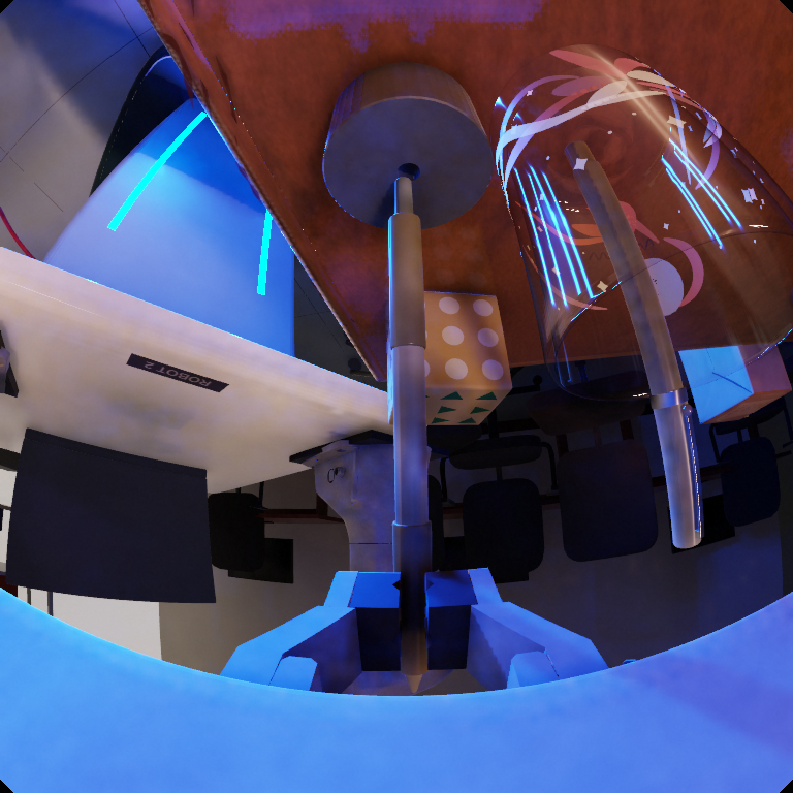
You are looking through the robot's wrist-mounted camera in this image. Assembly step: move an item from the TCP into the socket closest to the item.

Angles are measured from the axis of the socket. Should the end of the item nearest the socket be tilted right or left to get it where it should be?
left
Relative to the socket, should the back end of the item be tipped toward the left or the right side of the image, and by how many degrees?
Toward the right side, 2 degrees
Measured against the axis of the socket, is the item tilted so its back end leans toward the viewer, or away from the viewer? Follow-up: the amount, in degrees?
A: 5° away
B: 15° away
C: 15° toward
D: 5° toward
B
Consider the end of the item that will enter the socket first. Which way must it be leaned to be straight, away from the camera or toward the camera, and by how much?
Away from the camera, 15°
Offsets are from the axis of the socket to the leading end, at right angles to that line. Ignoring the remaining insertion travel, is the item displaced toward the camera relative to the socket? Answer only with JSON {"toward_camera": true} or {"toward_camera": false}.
{"toward_camera": false}
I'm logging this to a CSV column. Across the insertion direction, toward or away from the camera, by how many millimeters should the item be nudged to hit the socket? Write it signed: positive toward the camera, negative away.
3
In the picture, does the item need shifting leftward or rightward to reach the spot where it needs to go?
It needs shifting rightward.
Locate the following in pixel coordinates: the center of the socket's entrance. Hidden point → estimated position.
(408, 172)
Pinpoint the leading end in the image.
(403, 181)
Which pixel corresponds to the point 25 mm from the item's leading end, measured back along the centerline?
(405, 253)
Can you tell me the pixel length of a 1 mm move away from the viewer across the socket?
2.7
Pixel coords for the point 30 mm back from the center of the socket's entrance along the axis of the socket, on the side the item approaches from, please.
(414, 242)
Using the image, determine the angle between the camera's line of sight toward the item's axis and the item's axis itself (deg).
51
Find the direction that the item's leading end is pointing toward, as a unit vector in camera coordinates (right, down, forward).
[-0.02, -0.99, 0.12]
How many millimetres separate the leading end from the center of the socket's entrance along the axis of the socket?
1 mm
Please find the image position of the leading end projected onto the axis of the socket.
(408, 173)
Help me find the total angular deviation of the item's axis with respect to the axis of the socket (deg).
15
